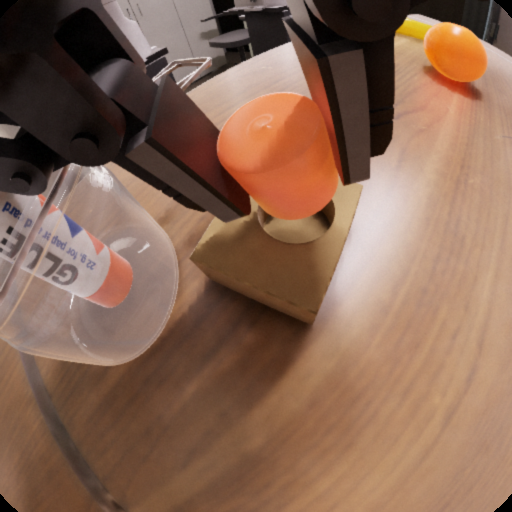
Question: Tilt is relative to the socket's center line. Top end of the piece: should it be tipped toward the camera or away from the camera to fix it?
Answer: away
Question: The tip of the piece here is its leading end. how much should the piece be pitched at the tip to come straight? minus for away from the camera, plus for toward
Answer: +10°
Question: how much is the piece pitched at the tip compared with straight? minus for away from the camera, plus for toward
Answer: -10°
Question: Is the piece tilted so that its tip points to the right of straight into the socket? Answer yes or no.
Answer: yes
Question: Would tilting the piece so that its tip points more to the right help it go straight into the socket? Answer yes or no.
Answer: no
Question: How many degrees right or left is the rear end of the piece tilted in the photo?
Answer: 14° left.
